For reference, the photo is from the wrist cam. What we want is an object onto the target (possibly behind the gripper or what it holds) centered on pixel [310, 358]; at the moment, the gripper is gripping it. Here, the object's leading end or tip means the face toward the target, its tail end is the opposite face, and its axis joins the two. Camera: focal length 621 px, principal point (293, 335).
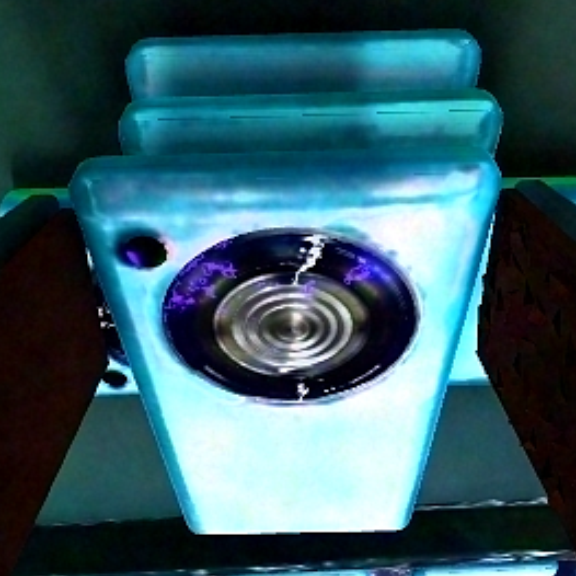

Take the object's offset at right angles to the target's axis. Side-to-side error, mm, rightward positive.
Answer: -3.6 mm
